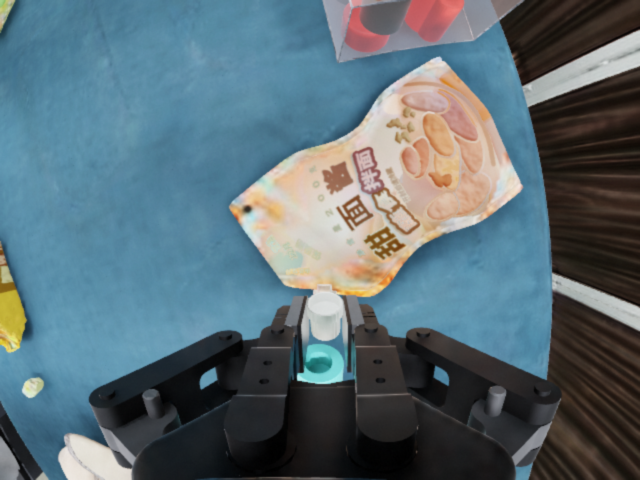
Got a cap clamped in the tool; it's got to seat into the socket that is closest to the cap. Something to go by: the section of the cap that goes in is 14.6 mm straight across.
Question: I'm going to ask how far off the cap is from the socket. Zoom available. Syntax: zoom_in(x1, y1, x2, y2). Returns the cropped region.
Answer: zoom_in(250, 280, 360, 390)
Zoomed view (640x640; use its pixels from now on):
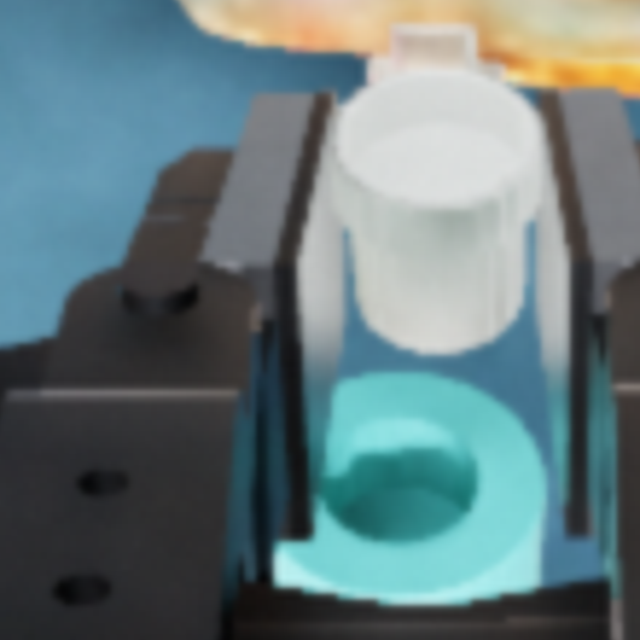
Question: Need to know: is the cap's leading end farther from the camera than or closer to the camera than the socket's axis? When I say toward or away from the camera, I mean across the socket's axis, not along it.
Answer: Farther
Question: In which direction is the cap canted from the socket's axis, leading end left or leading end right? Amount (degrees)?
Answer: Right, 1 degree
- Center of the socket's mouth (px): (398, 479)
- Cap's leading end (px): (440, 294)
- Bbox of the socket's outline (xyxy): [317, 417, 480, 544]
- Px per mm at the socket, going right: 10.6
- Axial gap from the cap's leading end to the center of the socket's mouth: 2.34 cm
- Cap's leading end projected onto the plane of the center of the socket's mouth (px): (441, 456)
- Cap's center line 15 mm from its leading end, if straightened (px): (439, 170)
